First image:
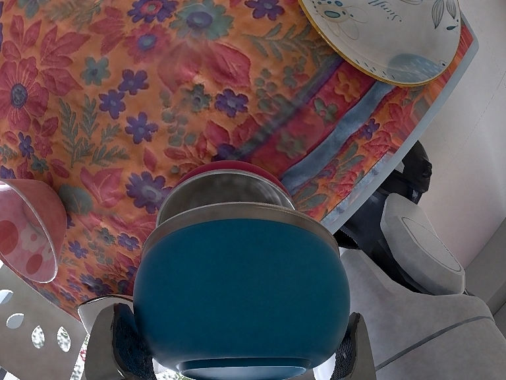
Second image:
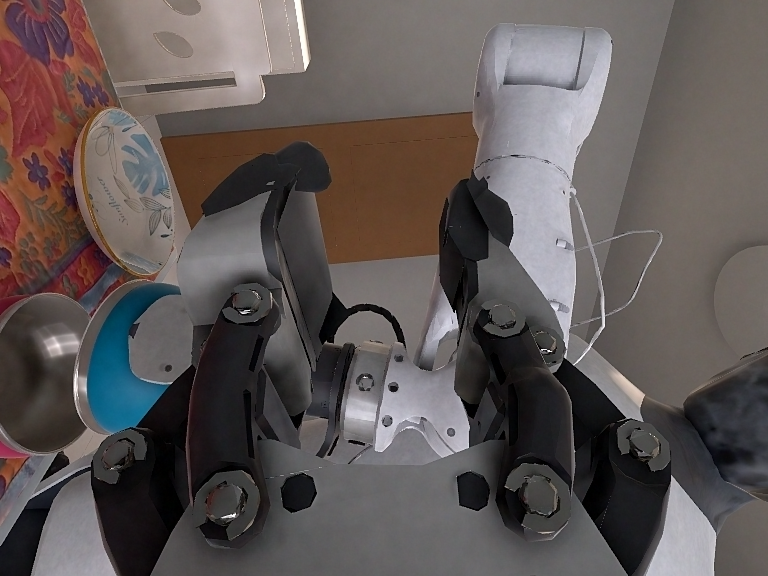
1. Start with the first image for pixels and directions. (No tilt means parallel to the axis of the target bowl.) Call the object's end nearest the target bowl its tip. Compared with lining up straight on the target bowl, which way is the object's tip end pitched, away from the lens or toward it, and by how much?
Toward the lens, 14°

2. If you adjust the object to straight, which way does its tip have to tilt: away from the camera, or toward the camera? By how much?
Away from the camera, 14 degrees

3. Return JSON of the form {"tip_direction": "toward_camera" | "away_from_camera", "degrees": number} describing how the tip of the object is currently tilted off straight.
{"tip_direction": "toward_camera", "degrees": 14}

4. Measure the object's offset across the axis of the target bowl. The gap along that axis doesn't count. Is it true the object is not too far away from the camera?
Yes

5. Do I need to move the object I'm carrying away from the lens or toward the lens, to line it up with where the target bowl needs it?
I need to move it away from the lens.

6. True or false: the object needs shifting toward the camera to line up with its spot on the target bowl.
False

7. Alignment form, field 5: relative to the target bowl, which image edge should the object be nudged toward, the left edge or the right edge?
Left edge
